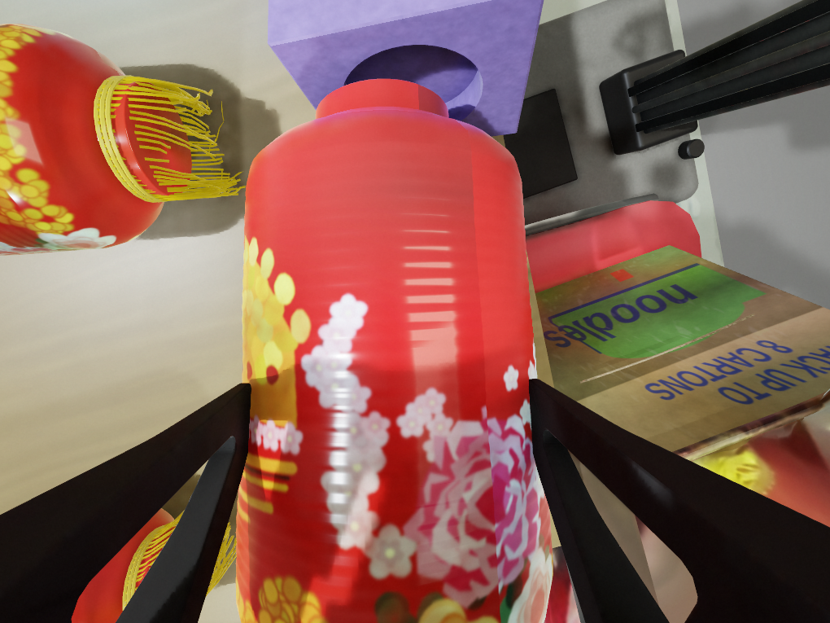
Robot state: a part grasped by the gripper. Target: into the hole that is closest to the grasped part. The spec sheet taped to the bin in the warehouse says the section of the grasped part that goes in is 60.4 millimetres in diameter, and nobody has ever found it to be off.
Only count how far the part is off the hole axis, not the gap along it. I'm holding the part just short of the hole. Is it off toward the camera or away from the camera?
It's off toward the camera.
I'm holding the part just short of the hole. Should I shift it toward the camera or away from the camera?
I should shift it away from the camera.
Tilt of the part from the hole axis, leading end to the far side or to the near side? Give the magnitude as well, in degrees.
near side, 3°
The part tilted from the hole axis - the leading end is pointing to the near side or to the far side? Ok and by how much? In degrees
near side, 3°
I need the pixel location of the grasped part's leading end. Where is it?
(383,119)
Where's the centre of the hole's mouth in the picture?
(412,99)
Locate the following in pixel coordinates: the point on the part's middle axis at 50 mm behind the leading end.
(386,233)
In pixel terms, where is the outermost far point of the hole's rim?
(412,136)
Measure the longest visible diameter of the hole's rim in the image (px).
141 px
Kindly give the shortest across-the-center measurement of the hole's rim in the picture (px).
91 px
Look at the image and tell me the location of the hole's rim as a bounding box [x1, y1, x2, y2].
[342, 44, 482, 136]
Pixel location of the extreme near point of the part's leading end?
(377,76)
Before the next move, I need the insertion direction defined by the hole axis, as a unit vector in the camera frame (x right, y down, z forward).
[-0.05, -0.98, 0.17]
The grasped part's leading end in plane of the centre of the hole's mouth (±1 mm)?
no
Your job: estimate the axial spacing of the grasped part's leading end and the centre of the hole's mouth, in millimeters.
12.2 mm
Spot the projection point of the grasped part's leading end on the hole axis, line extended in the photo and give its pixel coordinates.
(413,124)
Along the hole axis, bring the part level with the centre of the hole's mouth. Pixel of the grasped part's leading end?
(381,93)
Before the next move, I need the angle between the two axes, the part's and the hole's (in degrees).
3°
